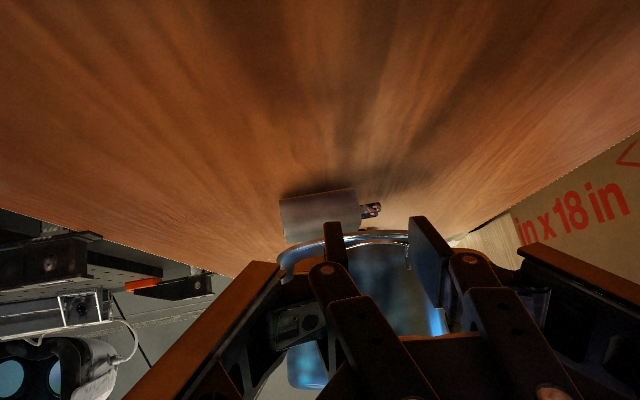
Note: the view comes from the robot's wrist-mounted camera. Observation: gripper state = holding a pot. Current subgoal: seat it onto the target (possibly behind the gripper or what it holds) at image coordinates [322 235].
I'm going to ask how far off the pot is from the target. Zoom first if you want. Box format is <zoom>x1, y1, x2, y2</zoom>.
<zoom>220, 130, 490, 400</zoom>
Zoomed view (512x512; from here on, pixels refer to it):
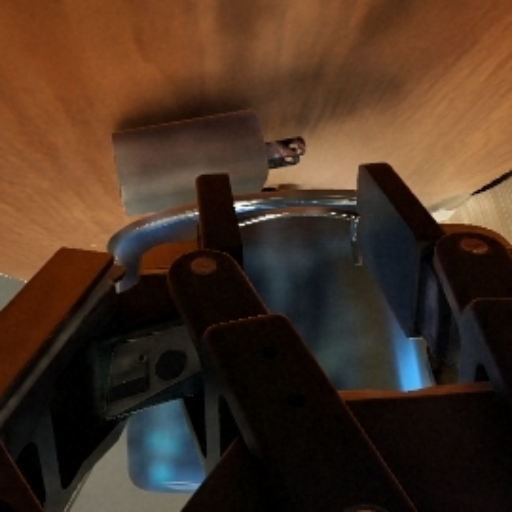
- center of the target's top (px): (194, 199)
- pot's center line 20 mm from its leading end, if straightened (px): (274, 299)
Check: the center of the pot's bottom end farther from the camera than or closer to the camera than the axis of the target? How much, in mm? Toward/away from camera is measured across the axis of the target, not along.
Hard to tell from this view: somewhere between 18.0 mm closer and 4.0 mm closer. I'd look again from closer, or from another side.
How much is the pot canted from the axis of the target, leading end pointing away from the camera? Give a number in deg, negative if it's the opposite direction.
+5.7
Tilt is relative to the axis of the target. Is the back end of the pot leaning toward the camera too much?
Yes
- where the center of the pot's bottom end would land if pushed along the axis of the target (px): (250, 183)
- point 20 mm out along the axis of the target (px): (205, 259)
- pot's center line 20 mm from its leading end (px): (268, 299)
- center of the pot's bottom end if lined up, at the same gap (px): (203, 249)
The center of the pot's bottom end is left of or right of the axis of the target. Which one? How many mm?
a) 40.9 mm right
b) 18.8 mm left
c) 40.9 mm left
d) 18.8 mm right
d
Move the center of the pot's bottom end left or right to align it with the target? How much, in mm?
left, 18.8 mm
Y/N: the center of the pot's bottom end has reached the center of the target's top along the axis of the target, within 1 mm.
no
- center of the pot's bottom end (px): (261, 235)
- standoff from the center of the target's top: 16.6 mm
